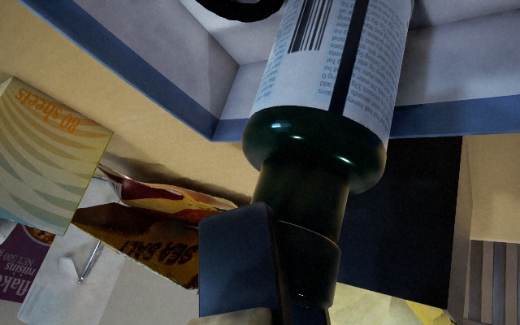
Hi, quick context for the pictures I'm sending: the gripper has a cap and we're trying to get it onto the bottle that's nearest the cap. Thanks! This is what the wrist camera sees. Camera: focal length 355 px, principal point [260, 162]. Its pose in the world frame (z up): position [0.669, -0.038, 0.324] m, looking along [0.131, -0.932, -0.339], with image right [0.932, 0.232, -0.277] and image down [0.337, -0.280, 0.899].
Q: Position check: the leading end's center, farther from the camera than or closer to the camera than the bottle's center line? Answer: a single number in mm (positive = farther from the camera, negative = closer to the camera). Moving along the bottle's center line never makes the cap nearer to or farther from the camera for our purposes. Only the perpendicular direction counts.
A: -0.3
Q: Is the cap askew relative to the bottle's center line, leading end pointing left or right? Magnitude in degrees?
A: 0.7° left
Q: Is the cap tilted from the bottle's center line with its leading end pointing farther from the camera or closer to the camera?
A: farther
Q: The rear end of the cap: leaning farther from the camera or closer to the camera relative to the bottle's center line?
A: closer
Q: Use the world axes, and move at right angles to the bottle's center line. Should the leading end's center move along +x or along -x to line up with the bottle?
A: +x
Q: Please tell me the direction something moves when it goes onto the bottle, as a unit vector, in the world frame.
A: [0.00, 0.00, -1.00]
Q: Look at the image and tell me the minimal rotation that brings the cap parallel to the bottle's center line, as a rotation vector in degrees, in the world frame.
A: [4, 0, 0]
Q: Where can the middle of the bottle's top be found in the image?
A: [291, 229]
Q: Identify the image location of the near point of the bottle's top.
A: [294, 219]
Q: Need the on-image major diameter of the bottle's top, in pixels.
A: 95
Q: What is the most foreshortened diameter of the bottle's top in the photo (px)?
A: 18
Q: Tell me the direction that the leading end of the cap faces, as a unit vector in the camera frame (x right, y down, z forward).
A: [0.27, -0.88, 0.40]
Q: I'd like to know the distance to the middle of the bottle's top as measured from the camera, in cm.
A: 12.0 cm
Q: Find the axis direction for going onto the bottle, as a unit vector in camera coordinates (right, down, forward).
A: [0.28, -0.90, 0.34]
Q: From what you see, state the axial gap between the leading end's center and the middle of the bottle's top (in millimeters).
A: 3.3
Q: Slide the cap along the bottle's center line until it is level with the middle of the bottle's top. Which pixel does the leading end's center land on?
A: [283, 227]
